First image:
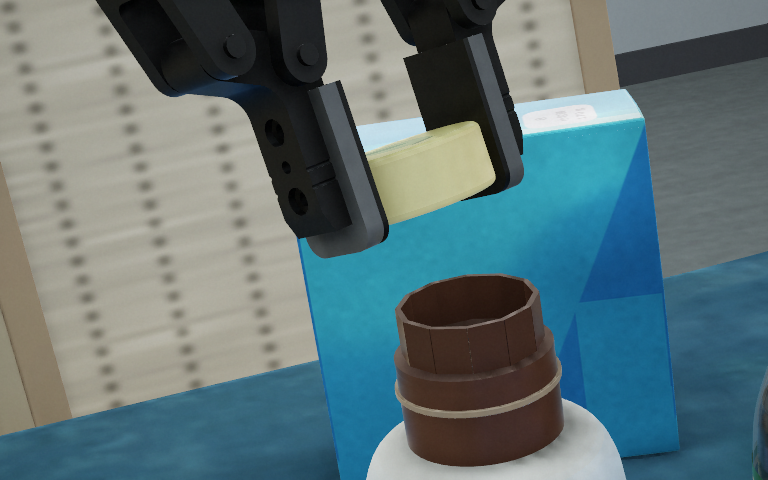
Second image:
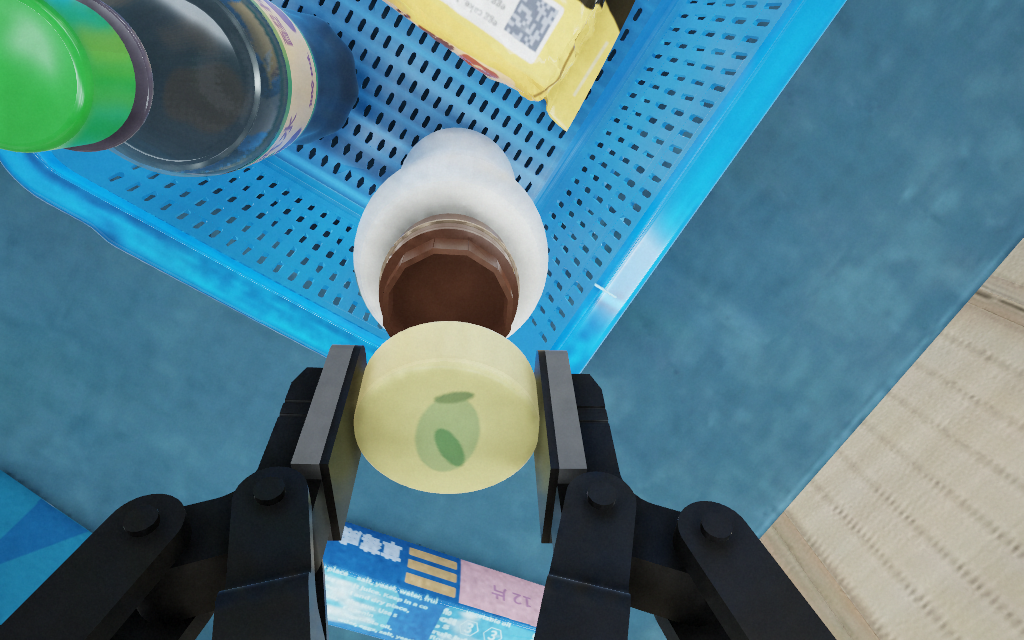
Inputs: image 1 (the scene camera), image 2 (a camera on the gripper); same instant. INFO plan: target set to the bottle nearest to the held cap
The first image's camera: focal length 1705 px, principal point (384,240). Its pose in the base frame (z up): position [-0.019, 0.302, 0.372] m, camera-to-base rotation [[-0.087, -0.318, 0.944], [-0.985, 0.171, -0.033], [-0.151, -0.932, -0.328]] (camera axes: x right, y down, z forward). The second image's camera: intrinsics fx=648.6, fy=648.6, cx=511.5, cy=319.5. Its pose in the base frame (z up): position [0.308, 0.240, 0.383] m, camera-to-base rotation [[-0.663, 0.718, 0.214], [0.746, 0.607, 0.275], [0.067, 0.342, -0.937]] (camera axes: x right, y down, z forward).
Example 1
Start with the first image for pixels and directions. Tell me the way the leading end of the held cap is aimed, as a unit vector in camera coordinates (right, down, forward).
[0.32, 0.94, 0.11]
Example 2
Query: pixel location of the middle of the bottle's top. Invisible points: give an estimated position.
(466,300)
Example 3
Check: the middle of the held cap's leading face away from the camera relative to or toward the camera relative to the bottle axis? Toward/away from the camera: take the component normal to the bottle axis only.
away
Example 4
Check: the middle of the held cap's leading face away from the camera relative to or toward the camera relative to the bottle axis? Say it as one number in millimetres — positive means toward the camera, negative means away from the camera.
-7.0
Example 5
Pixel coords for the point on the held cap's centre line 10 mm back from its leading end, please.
(403,167)
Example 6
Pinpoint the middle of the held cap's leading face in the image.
(417,207)
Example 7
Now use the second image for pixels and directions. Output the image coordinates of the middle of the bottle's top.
(447,312)
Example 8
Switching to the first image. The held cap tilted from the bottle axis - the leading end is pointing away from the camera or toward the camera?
toward
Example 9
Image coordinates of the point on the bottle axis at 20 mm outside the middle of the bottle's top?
(454,220)
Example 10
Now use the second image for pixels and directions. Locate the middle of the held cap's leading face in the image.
(450,387)
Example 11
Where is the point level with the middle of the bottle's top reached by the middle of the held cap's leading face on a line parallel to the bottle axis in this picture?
(452,350)
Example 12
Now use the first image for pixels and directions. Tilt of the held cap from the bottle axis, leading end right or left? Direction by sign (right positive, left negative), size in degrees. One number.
10
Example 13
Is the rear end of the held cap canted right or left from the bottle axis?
left
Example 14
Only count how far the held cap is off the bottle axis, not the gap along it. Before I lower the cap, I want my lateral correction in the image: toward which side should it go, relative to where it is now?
The right.
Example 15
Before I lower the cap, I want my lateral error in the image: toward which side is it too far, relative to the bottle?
The left.
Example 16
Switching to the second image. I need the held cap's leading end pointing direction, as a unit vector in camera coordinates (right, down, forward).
[-0.04, -0.58, 0.81]
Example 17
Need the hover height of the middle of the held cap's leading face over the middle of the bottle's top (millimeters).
22.1
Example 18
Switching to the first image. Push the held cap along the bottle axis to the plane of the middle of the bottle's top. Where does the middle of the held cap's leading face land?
(430,294)
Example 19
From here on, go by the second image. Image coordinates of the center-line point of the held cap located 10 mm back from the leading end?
(448,418)
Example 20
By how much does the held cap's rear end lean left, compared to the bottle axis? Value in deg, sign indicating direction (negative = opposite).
0
